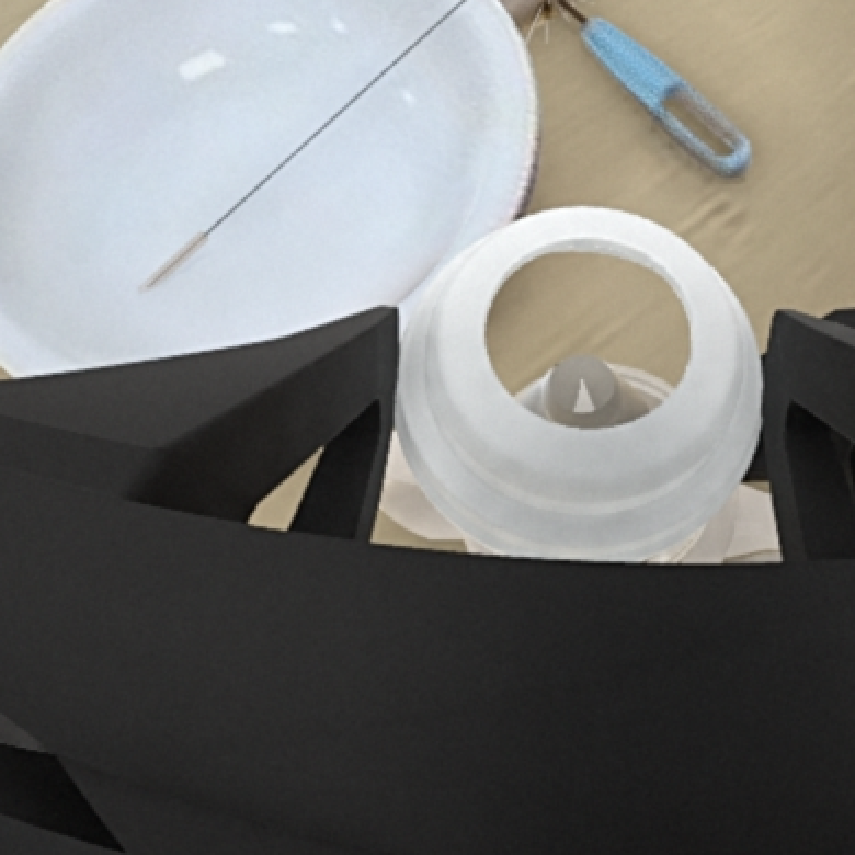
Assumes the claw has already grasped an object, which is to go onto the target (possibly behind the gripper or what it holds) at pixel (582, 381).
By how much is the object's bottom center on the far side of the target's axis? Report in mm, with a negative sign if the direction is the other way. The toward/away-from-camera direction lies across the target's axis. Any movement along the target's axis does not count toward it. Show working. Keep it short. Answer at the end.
Bottom at x=577, y=393, target at x=582, y=381
Gap along the axis ≈ 3.7 mm
Pushed straight on, it lands at x=578, y=403
Its miss has a component of 22.4 px nearer to the camera
Scale that way ≈ 6.19 px/mm
Offset = 22.4 / 6.19 = 3.6 mm
=> -3.6

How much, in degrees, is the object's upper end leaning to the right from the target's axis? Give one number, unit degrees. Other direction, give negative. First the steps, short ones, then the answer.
Bottom at x=577, y=393
20 mm back along its center line: x=588, y=341
If it were straight, that would be at x=576, y=329
The difference has a component of 11.7 px to the right
At about 8.17 px/mm, that's 11.7 / 8.17 = 1.4 mm
Its upper end leans asin(1.4 / 20) = 4° that way, so its bottom points to the left
=> 4

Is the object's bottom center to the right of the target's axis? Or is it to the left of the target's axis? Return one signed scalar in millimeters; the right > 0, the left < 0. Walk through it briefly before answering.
Bottom at x=577, y=393, target at x=582, y=381
Gap along the axis ≈ 3.7 mm
Pushed straight on, it lands at x=578, y=403
Its miss has a component of 5.2 px to the left
Scale that way ≈ 6.93 px/mm
Offset = 5.2 / 6.93 = 0.8 mm
=> -0.8

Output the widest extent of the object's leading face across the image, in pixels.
364 px

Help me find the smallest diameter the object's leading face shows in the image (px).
334 px

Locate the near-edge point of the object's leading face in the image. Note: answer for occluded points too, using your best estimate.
x=580, y=572

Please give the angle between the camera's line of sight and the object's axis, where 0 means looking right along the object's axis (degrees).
19 degrees

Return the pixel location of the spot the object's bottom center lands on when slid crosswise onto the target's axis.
x=582, y=370
